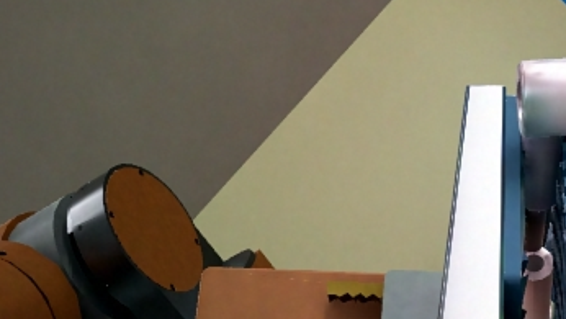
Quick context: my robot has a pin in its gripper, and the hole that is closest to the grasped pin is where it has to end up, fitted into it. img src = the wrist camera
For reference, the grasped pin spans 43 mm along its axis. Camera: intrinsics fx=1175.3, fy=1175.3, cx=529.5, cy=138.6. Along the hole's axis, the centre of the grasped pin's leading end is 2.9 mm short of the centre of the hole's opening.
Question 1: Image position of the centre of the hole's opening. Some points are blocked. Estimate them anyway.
x=533, y=263
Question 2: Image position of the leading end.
x=532, y=244
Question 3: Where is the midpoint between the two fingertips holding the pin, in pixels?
x=540, y=155
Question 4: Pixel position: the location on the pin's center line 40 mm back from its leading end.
x=547, y=87
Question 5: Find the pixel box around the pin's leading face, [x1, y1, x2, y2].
[522, 236, 542, 253]
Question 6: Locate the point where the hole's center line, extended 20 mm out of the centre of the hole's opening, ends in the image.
x=541, y=198
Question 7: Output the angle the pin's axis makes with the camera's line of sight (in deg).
31°
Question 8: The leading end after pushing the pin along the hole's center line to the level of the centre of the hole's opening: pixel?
x=531, y=253
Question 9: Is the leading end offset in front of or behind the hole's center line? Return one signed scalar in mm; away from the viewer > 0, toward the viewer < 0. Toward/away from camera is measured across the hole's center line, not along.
2
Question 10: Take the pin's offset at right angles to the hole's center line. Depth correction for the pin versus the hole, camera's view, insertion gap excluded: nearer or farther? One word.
nearer
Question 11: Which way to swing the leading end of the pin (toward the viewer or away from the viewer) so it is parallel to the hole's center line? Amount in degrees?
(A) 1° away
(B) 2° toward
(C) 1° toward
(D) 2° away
D
